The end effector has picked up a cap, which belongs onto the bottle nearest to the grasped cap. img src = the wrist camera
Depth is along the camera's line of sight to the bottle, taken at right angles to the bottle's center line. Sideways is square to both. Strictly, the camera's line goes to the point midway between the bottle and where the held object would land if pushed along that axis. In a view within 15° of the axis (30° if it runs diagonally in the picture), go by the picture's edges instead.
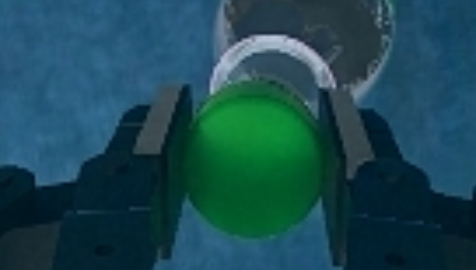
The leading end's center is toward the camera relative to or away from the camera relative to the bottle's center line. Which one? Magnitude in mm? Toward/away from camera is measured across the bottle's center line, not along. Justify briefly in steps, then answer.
Leading end at (253, 147), bottle at (260, 122)
Gap along the axis ≈ 7.0 mm
Pushed straight on, it lands at (259, 134)
Its miss has a component of 11.0 px away from the camera
Scale that way ≈ 3.87 px/mm
Offset = 11.0 / 3.87 = 2.8 mm
So: away, 2.8 mm

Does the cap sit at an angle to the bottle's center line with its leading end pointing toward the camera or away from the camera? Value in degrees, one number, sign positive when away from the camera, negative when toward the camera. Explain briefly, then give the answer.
Leading end at (253, 147)
10 mm back along its center line: (253, 160)
If it were straight, that would be at (244, 167)
The difference has a component of 9.8 px toward the camera
At about 4.23 px/mm, that's 9.8 / 4.23 = 2.3 mm
Its rear end leans asin(2.3 / 10) = 13° that way, so its leading end points away from the camera
So: +13

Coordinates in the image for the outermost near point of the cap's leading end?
(279, 85)

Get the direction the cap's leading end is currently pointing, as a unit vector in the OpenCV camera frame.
[0.04, -0.06, 1.00]

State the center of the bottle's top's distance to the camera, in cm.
15.9 cm
